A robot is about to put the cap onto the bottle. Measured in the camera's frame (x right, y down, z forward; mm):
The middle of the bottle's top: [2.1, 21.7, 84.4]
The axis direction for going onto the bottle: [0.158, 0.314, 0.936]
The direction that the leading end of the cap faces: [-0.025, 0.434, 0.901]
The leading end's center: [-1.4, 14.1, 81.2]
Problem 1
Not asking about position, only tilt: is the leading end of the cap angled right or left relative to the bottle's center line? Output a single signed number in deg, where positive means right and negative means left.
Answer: -10
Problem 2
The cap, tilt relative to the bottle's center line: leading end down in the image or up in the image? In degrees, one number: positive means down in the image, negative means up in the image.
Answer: 7
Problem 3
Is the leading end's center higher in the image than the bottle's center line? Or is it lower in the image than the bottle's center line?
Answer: higher
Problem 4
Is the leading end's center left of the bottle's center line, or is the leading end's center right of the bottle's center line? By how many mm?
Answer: left, 3 mm
